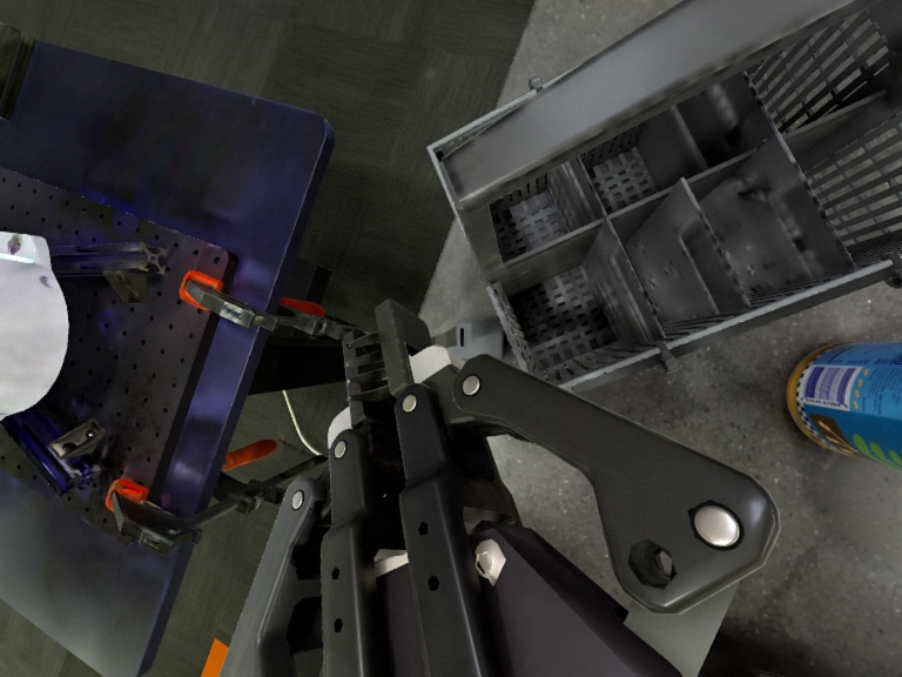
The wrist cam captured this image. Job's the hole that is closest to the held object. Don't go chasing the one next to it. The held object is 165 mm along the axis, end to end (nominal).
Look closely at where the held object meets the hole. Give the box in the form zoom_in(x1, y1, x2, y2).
zoom_in(400, 280, 520, 400)
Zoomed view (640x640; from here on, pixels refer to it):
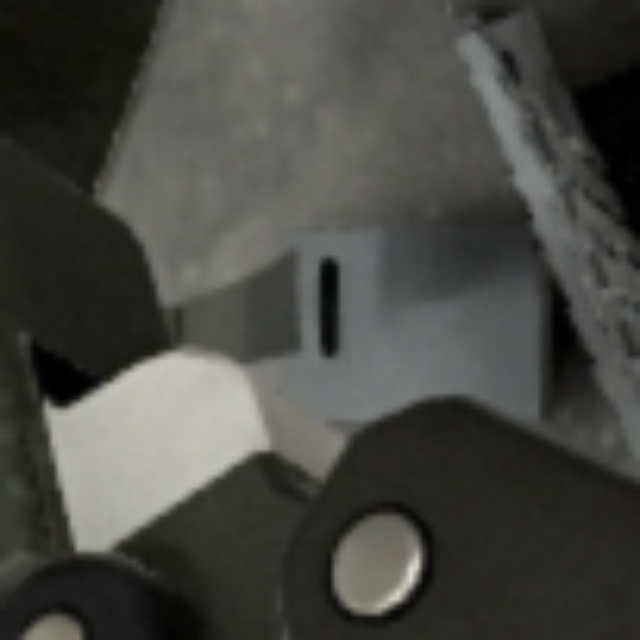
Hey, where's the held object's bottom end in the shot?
(293, 300)
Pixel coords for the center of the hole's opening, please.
(328, 307)
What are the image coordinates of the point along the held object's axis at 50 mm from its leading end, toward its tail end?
(218, 324)
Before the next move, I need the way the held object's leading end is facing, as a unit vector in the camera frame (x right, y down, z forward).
[0.18, -0.06, 0.98]
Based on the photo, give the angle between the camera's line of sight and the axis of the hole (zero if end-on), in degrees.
11 degrees
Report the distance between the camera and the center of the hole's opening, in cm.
28.8 cm
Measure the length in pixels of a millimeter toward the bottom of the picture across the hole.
6.7
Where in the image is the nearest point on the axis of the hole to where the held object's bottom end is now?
(290, 297)
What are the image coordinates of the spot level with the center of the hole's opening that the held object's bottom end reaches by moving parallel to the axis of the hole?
(331, 310)
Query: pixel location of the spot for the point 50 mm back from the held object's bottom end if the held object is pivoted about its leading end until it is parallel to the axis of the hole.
(203, 277)
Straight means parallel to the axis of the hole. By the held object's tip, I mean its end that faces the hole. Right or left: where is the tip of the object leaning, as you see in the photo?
left
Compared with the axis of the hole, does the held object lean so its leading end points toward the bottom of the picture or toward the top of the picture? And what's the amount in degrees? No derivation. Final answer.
up, 6 degrees
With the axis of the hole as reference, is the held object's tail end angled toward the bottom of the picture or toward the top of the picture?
down
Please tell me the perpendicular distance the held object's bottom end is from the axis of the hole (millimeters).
0.7 mm
